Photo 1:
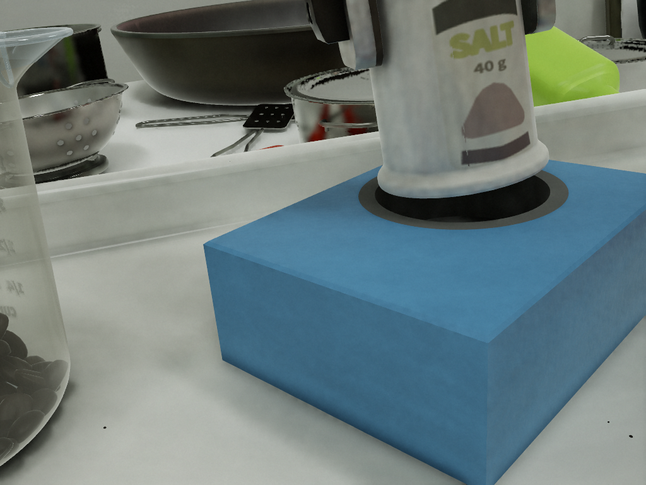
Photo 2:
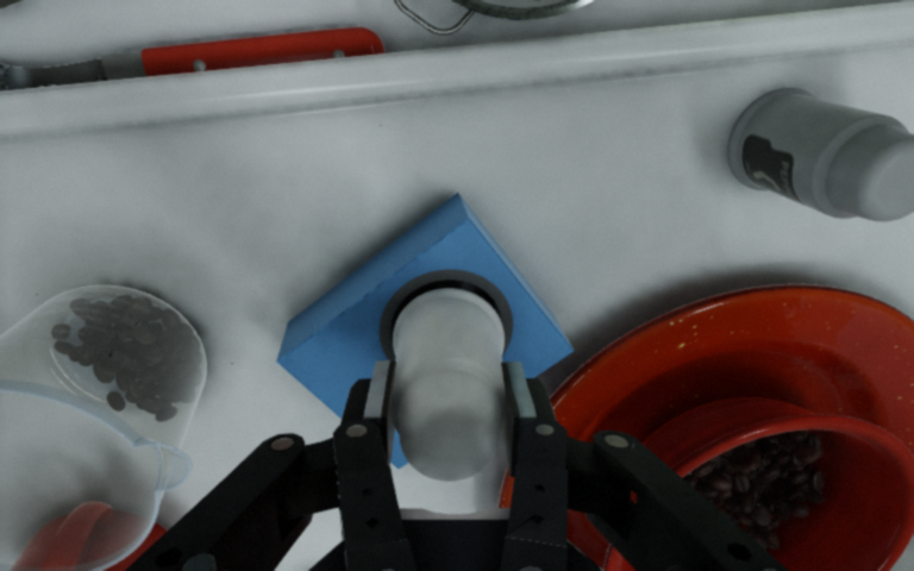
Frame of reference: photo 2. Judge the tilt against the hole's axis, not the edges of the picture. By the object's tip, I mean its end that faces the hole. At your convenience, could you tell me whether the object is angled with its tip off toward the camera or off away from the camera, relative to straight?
Away

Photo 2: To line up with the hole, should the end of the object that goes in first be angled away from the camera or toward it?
toward

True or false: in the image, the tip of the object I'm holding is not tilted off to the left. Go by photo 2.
True

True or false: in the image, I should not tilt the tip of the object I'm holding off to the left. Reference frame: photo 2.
False

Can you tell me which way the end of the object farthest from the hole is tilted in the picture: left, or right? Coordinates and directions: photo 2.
Left

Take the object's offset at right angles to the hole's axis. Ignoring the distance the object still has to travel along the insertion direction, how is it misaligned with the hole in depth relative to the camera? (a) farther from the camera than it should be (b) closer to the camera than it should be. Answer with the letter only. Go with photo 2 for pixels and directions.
a
